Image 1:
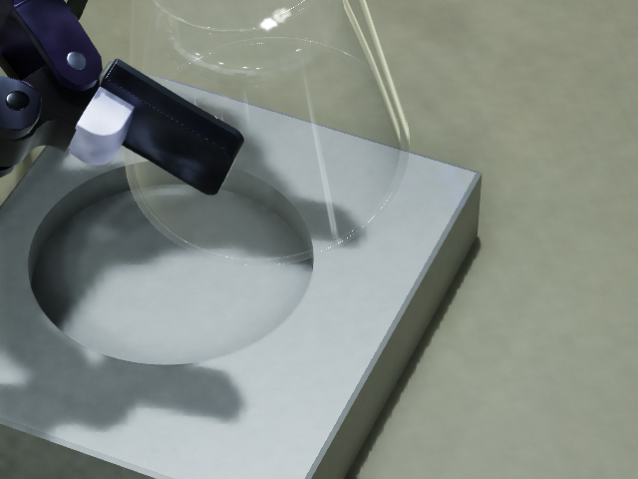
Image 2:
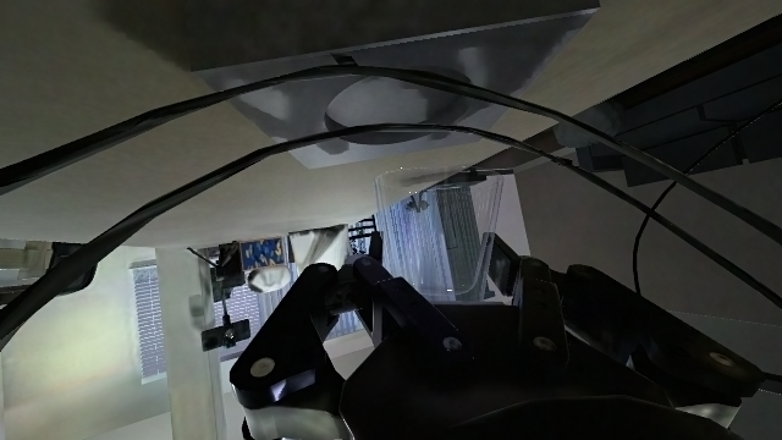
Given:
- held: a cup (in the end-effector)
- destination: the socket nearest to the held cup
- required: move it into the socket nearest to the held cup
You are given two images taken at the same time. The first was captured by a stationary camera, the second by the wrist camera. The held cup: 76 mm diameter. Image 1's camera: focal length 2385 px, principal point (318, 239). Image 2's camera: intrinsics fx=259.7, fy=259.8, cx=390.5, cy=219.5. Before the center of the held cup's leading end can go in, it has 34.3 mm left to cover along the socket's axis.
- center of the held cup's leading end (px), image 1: (267, 148)
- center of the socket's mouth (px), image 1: (171, 257)
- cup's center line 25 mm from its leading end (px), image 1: (258, 90)
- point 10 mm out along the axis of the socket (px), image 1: (169, 231)
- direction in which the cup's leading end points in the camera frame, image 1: [0.07, 0.57, 0.82]
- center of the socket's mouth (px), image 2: (399, 115)
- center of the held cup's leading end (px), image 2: (435, 182)
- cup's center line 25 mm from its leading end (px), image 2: (435, 223)
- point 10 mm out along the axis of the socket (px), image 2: (402, 133)
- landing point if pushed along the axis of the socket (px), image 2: (425, 127)
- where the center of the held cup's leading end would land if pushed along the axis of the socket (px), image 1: (268, 238)

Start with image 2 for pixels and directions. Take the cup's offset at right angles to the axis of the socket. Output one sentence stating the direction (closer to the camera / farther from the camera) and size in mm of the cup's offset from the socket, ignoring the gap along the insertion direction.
The cup is 24.0 mm farther from the camera.

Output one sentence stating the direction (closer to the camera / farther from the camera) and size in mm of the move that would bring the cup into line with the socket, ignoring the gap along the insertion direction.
Move it 24.0 mm closer to the camera.

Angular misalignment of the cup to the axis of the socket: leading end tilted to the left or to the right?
right

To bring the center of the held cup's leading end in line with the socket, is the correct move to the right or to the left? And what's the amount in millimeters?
left, 13.7 mm

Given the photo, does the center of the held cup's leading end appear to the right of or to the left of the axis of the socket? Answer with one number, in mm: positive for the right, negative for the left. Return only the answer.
13.7
